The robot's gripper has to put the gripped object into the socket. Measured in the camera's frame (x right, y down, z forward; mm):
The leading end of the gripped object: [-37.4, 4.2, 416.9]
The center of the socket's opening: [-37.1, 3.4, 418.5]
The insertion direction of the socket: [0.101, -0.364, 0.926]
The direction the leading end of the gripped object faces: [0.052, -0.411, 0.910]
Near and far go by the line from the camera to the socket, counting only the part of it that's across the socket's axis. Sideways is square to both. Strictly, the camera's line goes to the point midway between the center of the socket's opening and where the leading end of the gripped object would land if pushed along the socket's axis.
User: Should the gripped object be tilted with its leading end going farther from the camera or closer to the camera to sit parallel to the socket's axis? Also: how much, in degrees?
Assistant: 1° farther
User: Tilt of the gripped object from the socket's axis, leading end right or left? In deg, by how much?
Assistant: 4° left
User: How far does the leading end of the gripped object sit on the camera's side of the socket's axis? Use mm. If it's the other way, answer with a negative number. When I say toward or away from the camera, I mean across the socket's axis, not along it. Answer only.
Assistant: -0.2
